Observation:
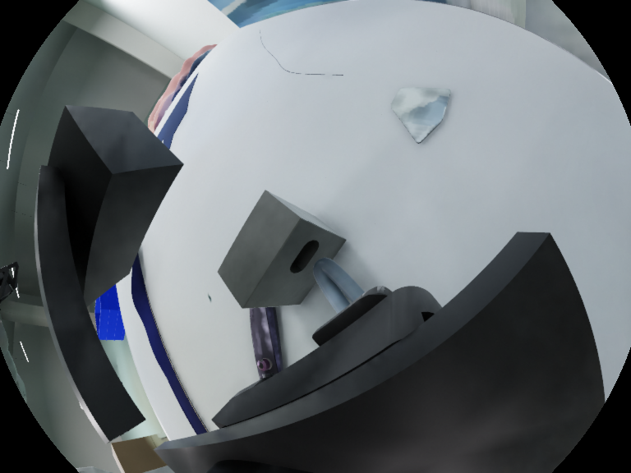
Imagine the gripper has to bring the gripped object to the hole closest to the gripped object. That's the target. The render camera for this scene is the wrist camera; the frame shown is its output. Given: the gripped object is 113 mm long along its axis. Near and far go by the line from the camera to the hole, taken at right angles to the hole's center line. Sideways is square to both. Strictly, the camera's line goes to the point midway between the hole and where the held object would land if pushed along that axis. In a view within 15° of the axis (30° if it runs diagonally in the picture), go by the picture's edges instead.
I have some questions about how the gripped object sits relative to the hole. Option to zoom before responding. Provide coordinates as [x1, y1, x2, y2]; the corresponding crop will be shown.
[280, 230, 400, 350]
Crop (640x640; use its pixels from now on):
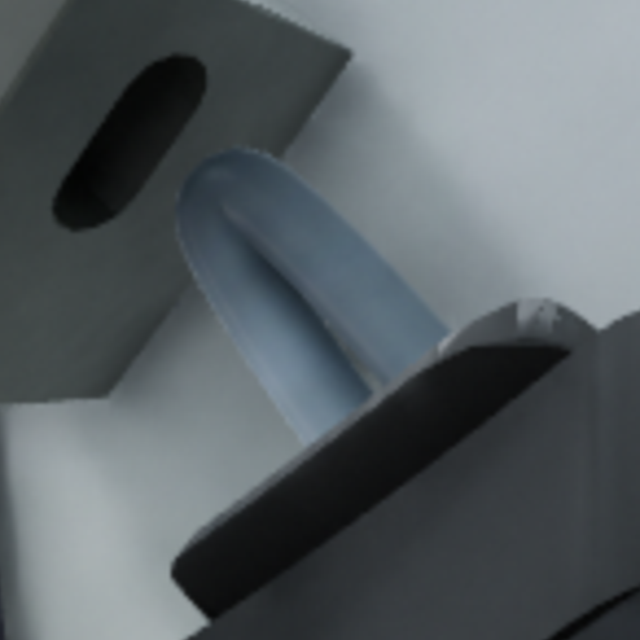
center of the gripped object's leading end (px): [200, 165]
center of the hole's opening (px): [131, 145]
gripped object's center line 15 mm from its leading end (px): [284, 272]
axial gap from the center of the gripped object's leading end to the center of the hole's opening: 7.8 mm
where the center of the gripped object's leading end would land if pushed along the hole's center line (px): [152, 123]
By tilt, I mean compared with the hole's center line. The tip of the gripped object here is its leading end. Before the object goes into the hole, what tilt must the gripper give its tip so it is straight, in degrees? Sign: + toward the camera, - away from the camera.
-9°
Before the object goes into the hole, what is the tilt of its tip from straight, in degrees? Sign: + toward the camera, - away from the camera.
+9°
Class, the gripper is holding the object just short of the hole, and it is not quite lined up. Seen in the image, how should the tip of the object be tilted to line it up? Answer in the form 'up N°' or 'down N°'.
down 10°
